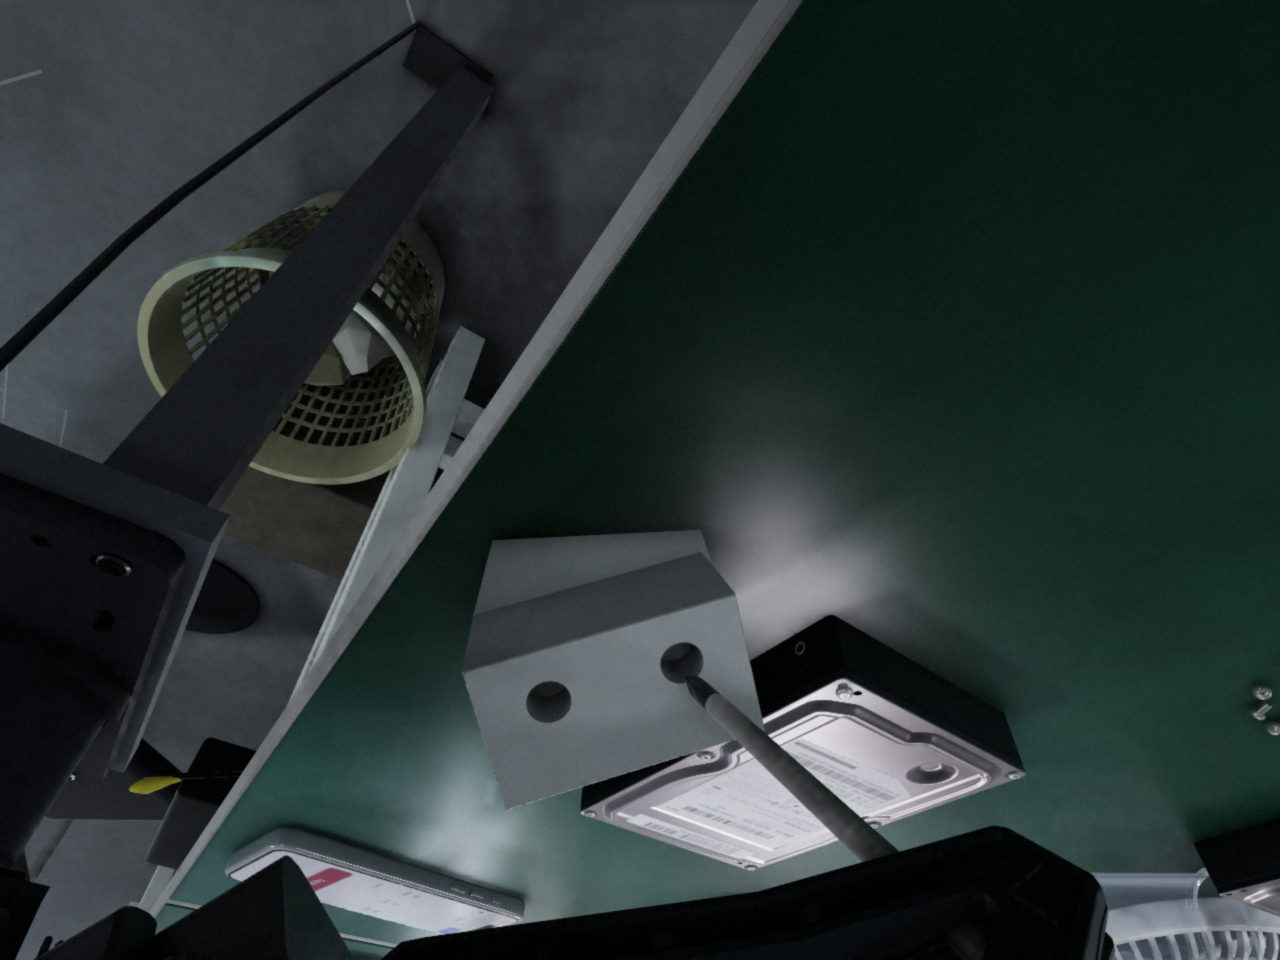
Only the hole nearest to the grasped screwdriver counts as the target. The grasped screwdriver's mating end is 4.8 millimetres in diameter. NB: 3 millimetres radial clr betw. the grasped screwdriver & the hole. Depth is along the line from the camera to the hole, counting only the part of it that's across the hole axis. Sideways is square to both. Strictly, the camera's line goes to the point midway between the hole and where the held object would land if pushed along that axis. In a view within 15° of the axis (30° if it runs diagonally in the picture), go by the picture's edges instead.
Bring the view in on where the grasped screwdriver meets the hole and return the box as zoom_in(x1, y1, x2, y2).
zoom_in(620, 620, 760, 760)
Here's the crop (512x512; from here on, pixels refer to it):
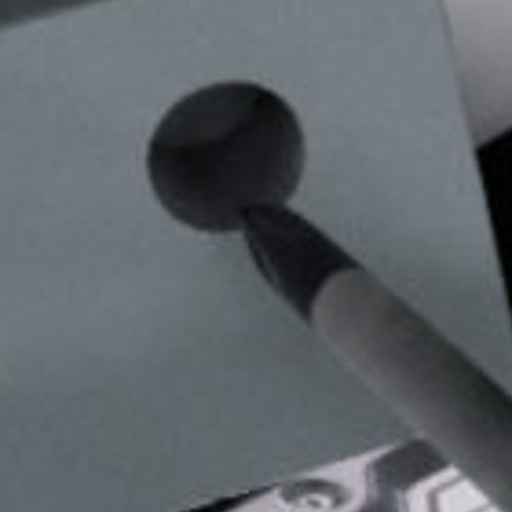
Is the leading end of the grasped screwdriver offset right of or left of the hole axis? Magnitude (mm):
left, 0.4 mm
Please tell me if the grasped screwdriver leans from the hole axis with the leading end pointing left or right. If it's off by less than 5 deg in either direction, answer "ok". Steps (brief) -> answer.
Leading end at [246, 213]
20 mm back along its center line: [399, 351]
If it were straight, that would be at [323, 378]
The difference has a component of 80.6 px right
At about 17.7 px/mm, that's 80.6 / 17.7 = 4.6 mm
Its tail end leans asin(4.6 / 20) = 13° that way, so its leading end points left
Answer: left
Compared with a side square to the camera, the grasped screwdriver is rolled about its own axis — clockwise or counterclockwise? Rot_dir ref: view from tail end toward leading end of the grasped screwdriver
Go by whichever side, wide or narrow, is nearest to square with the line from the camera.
clockwise
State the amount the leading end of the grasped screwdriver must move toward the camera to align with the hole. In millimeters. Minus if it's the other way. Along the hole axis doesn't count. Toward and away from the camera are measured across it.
0.4
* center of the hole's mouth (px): [227, 157]
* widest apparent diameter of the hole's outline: 162 px
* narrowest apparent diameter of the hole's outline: 146 px
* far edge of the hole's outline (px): [258, 224]
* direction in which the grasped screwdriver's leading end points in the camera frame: [-0.37, -0.13, 0.92]
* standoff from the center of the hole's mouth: 6.7 mm
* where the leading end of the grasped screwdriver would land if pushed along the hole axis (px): [223, 165]
